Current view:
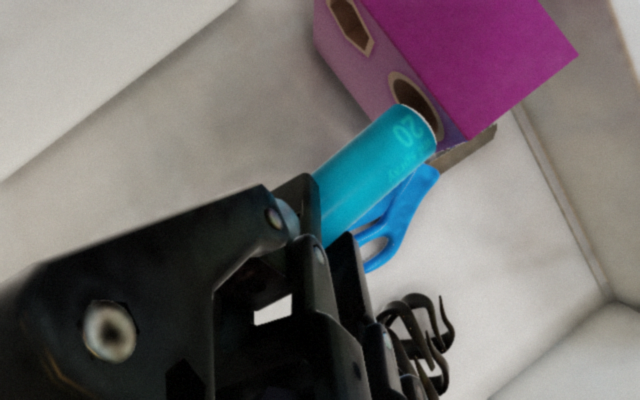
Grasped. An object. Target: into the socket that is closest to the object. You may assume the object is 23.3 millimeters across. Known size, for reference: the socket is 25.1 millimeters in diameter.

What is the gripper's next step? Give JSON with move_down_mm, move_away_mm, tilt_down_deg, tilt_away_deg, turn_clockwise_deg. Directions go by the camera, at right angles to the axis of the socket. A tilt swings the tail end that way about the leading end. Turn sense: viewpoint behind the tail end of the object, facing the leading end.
{"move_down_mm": -5.9, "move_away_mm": -0.4, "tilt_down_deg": -3, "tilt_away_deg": 7, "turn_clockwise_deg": 0}
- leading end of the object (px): (416, 126)
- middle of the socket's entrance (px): (415, 107)
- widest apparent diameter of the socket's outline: 68 px
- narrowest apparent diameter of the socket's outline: 23 px
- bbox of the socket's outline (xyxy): [393, 78, 438, 134]
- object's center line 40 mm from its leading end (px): (335, 195)
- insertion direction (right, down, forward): [0.79, -0.61, 0.02]
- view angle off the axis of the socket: 71°
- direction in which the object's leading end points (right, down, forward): [0.75, -0.64, 0.13]
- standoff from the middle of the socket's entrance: 3.8 mm
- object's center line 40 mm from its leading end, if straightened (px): (331, 192)
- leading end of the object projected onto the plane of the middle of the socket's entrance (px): (424, 120)
